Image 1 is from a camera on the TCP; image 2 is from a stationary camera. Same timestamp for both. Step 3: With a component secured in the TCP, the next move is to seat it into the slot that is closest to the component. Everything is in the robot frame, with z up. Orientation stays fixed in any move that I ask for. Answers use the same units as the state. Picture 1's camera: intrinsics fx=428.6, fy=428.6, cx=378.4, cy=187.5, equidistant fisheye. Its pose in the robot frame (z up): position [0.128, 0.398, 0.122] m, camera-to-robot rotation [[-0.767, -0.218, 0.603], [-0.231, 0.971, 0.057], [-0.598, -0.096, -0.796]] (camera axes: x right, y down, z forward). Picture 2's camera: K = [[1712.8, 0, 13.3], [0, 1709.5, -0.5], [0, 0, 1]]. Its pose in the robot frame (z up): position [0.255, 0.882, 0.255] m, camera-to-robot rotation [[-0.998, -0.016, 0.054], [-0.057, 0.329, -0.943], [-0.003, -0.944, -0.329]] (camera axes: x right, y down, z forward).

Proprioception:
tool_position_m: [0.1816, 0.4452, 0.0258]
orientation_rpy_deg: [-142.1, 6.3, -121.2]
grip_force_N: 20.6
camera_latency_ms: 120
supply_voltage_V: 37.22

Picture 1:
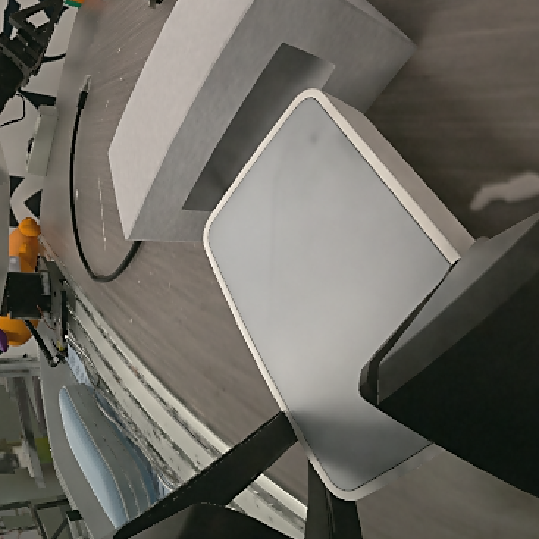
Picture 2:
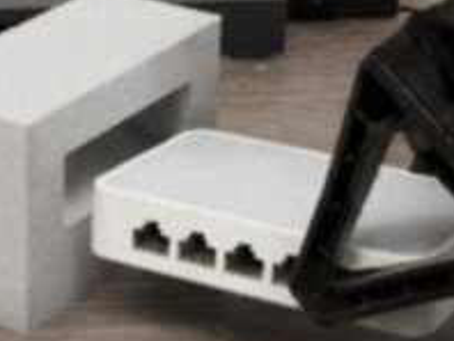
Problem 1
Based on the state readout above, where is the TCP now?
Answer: [0.1816, 0.4452, 0.0258]
